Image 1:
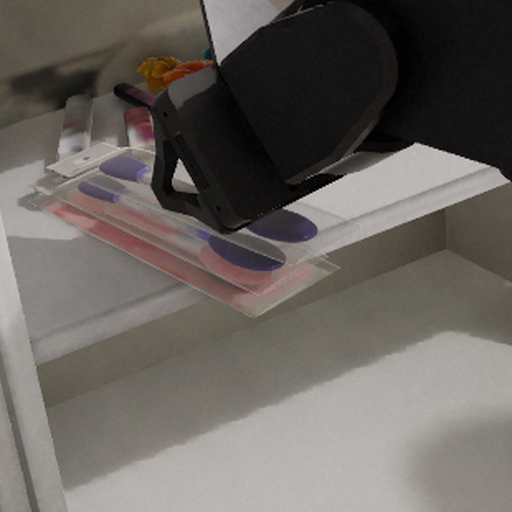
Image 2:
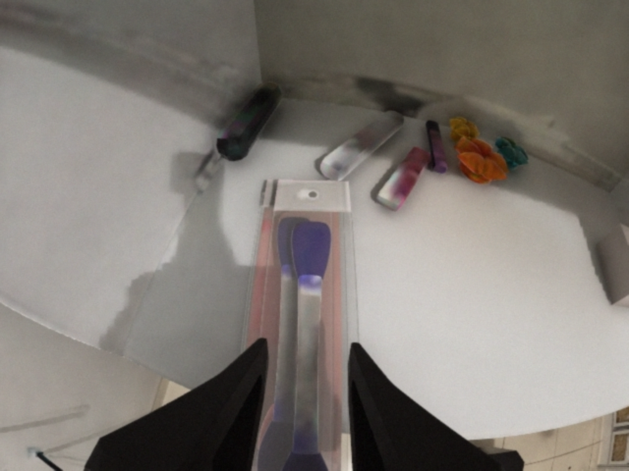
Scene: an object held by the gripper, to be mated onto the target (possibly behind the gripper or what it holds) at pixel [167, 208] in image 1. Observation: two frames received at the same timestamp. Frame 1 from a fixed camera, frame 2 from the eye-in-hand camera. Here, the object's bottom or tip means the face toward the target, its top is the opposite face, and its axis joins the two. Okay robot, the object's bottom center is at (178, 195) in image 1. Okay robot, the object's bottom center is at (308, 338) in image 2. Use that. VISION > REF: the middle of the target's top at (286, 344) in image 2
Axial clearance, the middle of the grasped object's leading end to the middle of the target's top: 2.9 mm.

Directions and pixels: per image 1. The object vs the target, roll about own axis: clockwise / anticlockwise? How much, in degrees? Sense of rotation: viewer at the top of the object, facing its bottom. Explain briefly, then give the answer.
Across its bottom, its midline runs from (146, 211) to (208, 180)
Matched to the target, that would run from (146, 211) to (208, 180)
So it's rolled about 0°
Answer: 0°
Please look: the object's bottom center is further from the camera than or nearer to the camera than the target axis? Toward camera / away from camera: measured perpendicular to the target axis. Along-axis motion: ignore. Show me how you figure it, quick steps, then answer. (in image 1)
Bottom at (178, 195), target at (167, 208)
Gap along the axis ≈ 2.9 mm
Pushed straight on, it lands at (178, 200)
Its miss has a component of 6.6 px further from the camera
Scale that way ≈ 0.85 px/mm
Offset = 6.6 / 0.85 = 7.8 mm
Answer: further
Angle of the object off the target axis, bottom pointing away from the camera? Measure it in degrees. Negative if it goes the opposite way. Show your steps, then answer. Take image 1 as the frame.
Bottom at (178, 195)
10 mm back along its center line: (175, 178)
If it were straight, that would be at (175, 178)
The difference has a component of 0.1 px further from the camera
At about 0.81 px/mm, that's 0.1 / 0.81 = 0.1 mm
Its top leans asin(0.1 / 10) = 1° that way, so its bottom points nearer to the camera
Answer: -1
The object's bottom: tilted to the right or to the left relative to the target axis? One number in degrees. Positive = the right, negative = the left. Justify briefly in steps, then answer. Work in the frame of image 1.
Bottom at (178, 195)
10 mm back along its center line: (175, 178)
If it were straight, that would be at (175, 178)
The difference has a component of 0.3 px to the left
At about 1.92 px/mm, that's 0.3 / 1.92 = 0.2 mm
Its top leans asin(0.2 / 10) = 1° that way, so its bottom points to the right
Answer: +1
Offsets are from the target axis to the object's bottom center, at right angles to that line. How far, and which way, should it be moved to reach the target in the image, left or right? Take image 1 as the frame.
6.4 mm left
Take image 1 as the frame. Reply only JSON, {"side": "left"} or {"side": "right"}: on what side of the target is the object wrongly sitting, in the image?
{"side": "right"}
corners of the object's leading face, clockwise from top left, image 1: (46, 169), (103, 144), (353, 229), (284, 269)
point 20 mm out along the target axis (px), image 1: (162, 174)
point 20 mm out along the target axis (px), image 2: (282, 335)
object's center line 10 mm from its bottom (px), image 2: (308, 333)
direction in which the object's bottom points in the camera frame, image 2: [-0.01, 0.56, 0.83]
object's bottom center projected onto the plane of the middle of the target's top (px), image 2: (308, 340)
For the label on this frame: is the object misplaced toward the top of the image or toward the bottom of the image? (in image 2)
Top
